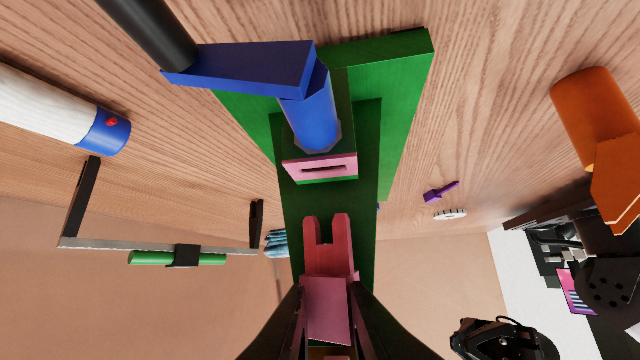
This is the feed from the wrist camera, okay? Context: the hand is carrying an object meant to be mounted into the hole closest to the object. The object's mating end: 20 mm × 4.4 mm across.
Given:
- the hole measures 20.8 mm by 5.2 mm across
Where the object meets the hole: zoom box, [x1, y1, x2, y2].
[210, 100, 460, 350]
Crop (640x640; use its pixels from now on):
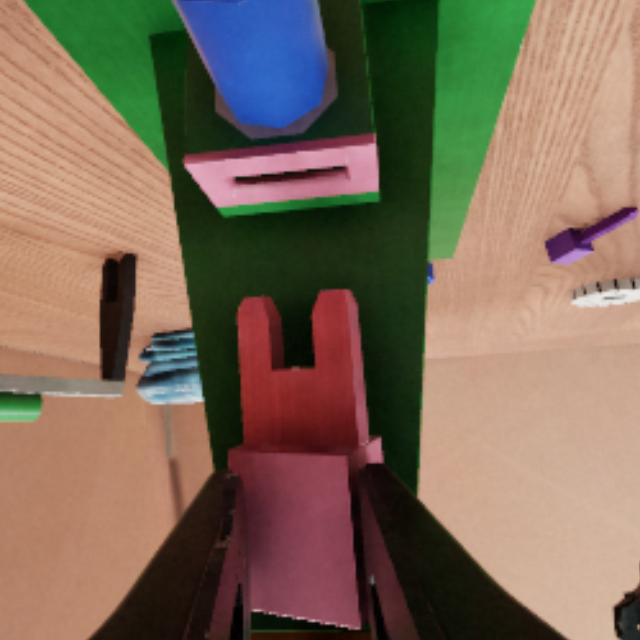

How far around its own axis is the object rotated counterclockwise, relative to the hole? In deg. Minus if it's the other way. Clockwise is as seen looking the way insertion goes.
20

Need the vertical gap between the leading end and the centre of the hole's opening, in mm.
21.1 mm

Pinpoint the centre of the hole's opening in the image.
(287, 179)

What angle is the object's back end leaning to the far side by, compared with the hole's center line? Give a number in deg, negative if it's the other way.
10

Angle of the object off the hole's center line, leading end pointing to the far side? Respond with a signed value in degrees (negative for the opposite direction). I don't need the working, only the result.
-10

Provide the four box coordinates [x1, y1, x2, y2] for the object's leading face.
[238, 288, 353, 298]

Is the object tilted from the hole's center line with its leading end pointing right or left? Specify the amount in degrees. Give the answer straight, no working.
left, 1°

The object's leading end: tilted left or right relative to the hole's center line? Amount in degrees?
left, 1°

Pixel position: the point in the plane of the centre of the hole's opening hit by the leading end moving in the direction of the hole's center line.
(288, 175)

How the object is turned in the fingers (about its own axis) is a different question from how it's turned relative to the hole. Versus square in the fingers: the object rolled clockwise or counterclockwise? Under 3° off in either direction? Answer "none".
counterclockwise

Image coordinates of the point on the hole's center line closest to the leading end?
(293, 296)

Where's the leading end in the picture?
(294, 293)

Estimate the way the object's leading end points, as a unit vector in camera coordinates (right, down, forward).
[-0.07, -0.98, 0.19]

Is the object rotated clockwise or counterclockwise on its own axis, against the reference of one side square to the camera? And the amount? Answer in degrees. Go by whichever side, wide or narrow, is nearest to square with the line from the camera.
counterclockwise, 27°
